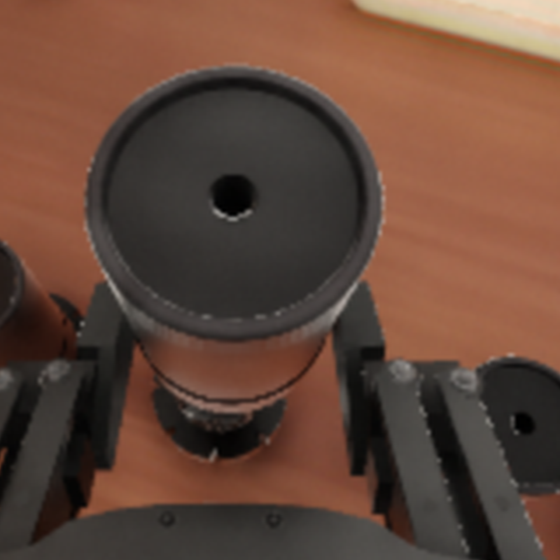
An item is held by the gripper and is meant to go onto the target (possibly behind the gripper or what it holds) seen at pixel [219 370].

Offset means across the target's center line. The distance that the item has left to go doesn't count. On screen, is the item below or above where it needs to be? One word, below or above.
below
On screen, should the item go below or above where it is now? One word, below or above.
above
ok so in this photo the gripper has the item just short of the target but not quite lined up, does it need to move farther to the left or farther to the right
farther to the left
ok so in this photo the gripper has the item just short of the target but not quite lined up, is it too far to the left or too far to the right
too far to the right
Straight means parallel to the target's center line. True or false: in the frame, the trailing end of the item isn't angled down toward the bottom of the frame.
False
